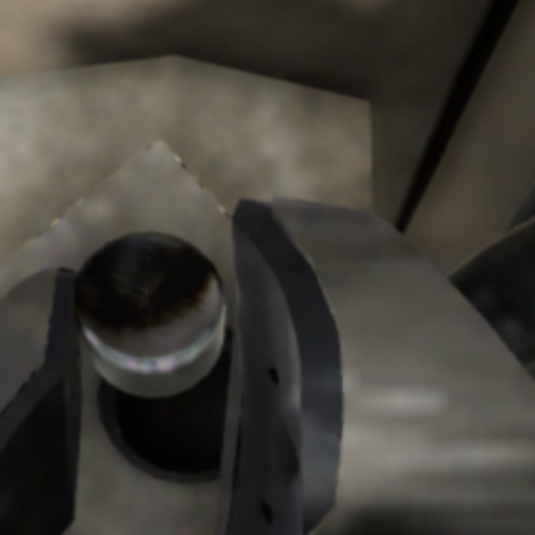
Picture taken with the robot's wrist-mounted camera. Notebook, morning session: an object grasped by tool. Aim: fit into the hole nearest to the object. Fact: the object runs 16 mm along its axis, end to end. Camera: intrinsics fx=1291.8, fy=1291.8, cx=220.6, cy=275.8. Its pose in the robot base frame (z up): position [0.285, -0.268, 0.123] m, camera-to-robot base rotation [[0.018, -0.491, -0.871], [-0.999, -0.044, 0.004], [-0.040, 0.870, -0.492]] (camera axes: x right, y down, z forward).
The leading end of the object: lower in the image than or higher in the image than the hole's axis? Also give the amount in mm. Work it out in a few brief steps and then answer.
Leading end at (154, 335), hole at (188, 399)
Gap along the axis ≈ 16.4 mm
Pushed straight in, it lands at (160, 360)
Its miss has a component of 38.6 px toward the top of the picture
Scale that way ≈ 8.37 px/mm
Offset = 38.6 / 8.37 = 4.6 mm
Answer: Higher, 4.6 mm
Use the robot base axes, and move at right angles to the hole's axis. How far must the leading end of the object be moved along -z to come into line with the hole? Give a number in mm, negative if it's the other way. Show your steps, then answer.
Move right ≈ 3.3 mm, along [0.01, -1.00, -0.04]
Move toward the bottom of the picture ≈ 4.6 mm, along [-0.28, -0.04, 0.96]
z: 3.3 × -0.04 + 4.6 × 0.96 = 4.3 mm
Answer: -4.3
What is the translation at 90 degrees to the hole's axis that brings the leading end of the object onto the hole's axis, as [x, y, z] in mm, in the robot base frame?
[-1.3, -3.5, 4.3]
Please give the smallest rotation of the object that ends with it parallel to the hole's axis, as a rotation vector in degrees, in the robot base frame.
[0, -3, 1]
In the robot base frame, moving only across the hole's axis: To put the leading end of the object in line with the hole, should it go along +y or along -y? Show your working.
Move right ≈ 3.3 mm, along [0.01, -1.00, -0.04]
Move toward the bottom of the picture ≈ 4.6 mm, along [-0.28, -0.04, 0.96]
y: 3.3 × -1.0 + 4.6 × -0.04 = -3.5 mm
Answer: -y
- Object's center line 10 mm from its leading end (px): (151, 312)
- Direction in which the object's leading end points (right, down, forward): [-0.03, 0.28, 0.96]
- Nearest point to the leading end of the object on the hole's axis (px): (185, 378)
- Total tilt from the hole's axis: 3°
